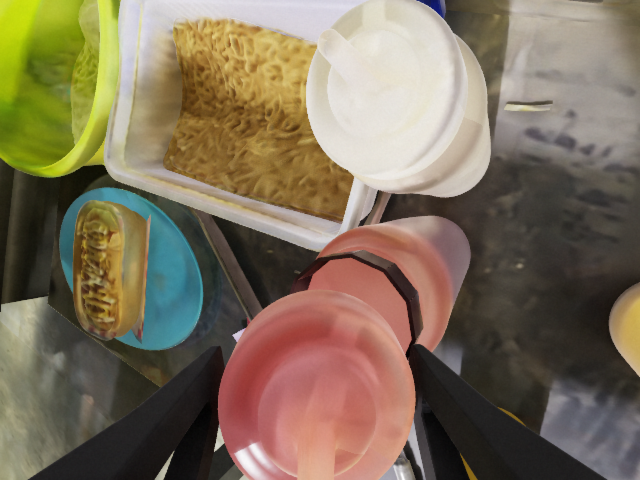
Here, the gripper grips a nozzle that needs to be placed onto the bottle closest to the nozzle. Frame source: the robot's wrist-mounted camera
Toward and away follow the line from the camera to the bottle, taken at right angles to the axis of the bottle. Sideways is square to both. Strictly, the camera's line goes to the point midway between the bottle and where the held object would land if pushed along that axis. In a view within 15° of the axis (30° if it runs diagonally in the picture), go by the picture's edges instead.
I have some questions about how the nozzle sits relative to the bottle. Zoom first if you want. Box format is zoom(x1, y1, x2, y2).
zoom(70, 120, 430, 480)
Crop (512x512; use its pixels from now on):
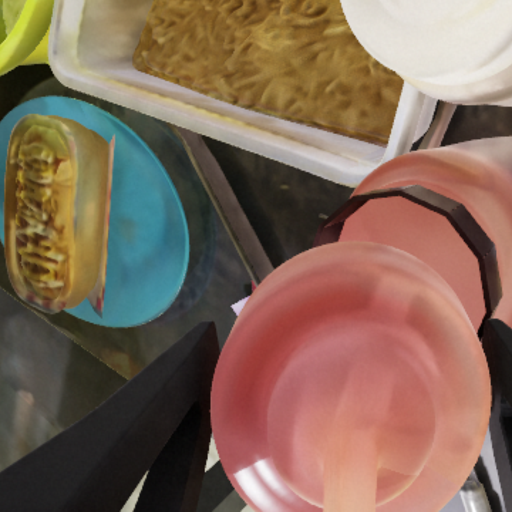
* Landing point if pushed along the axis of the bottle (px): (388, 331)
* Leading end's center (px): (351, 368)
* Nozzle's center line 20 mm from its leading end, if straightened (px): (301, 416)

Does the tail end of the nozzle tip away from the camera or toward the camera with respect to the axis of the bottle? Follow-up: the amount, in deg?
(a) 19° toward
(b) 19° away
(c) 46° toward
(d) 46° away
a

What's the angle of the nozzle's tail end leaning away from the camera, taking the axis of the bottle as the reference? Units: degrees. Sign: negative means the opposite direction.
-19
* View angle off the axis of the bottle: 29°
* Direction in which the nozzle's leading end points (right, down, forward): [0.00, -0.10, 0.99]

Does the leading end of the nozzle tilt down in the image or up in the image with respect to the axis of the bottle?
Up

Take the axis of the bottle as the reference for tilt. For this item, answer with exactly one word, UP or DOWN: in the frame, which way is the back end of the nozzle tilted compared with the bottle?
DOWN
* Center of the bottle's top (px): (390, 288)

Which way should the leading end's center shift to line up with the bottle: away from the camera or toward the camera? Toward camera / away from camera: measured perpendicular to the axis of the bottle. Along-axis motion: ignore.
Toward

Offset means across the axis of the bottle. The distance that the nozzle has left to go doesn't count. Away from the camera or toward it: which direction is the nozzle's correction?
Toward the camera.
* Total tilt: 26°
